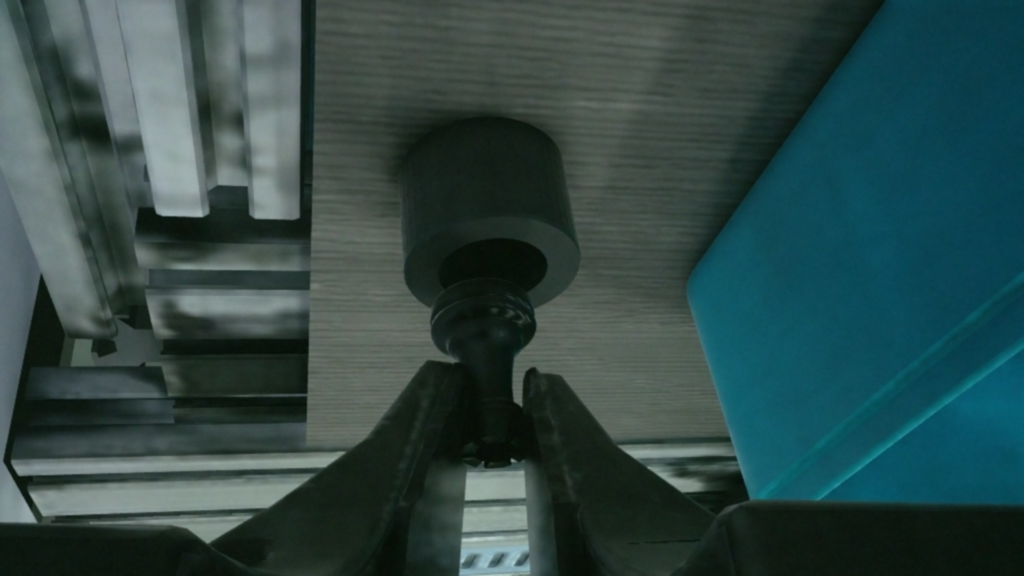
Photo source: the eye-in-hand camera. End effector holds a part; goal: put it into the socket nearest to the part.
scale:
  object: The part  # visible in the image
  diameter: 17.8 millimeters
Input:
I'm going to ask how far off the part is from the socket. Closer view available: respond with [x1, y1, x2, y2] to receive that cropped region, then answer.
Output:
[340, 140, 650, 450]
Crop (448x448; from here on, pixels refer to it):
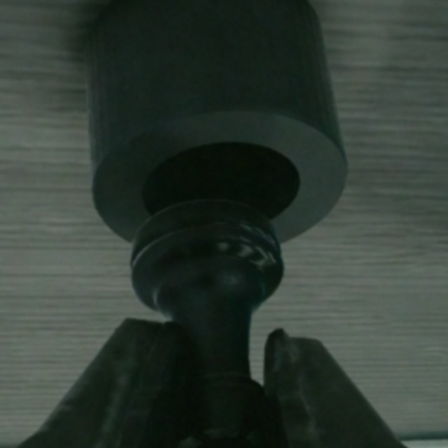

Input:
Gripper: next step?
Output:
Tilt the part's back end 3 degrees away from the camera, pivoting on its leading end. Shift the part 2.8 mm right and 0.9 mm away from the camera. Then slide it straight in.
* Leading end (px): (204, 242)
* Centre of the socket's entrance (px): (221, 190)
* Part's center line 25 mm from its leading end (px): (223, 433)
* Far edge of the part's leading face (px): (209, 283)
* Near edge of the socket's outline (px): (216, 142)
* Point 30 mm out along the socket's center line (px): (249, 415)
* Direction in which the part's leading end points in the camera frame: [-0.10, -0.80, 0.60]
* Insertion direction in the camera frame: [-0.11, -0.82, 0.56]
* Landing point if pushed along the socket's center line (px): (198, 189)
